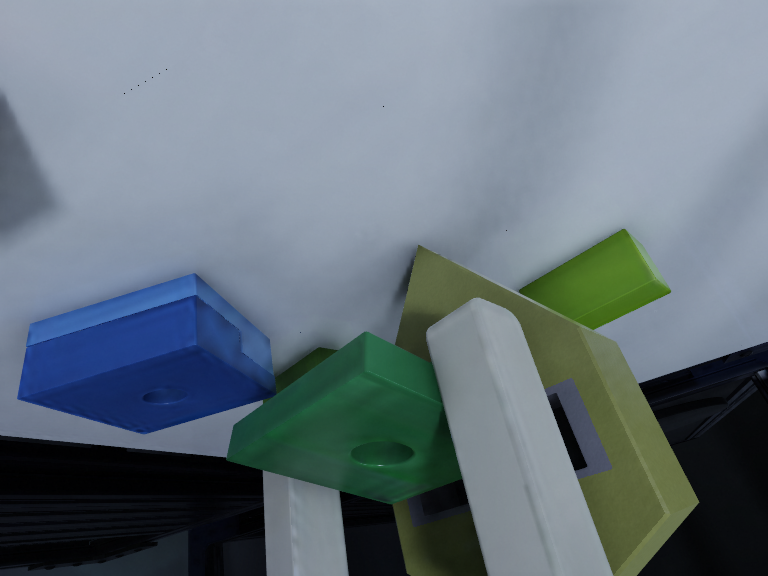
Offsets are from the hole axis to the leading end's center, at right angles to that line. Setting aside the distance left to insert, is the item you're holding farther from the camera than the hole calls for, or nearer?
Farther

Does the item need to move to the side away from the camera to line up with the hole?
No

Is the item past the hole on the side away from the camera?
Yes

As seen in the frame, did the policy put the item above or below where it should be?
Above

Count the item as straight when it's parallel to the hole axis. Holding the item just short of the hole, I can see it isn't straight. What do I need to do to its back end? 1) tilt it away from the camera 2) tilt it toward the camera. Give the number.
2

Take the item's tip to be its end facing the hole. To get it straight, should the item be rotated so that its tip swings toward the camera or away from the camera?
Away from the camera

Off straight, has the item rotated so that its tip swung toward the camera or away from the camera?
Toward the camera

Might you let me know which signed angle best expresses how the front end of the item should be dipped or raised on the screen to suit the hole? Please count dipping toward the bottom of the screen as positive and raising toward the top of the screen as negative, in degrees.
-15°

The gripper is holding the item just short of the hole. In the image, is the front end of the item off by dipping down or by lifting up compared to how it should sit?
down

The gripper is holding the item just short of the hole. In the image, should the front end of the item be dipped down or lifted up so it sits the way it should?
up
